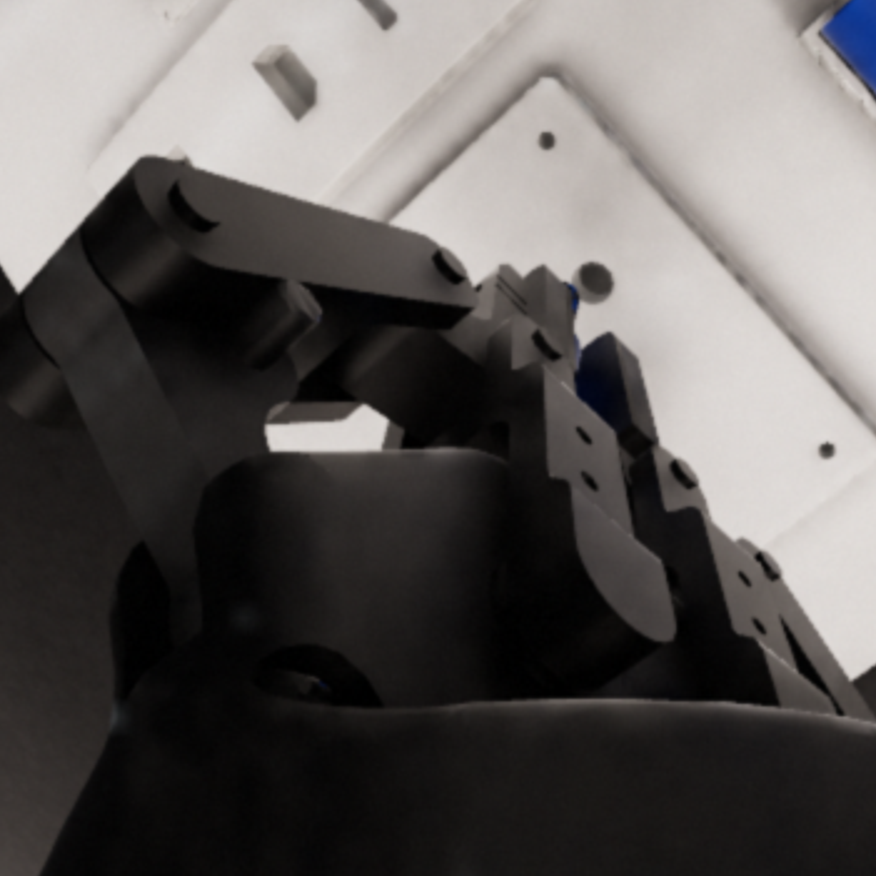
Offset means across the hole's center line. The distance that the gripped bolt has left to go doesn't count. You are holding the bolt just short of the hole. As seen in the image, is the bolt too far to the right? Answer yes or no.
No
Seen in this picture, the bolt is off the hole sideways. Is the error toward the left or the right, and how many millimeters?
Toward the left, 4.1 mm
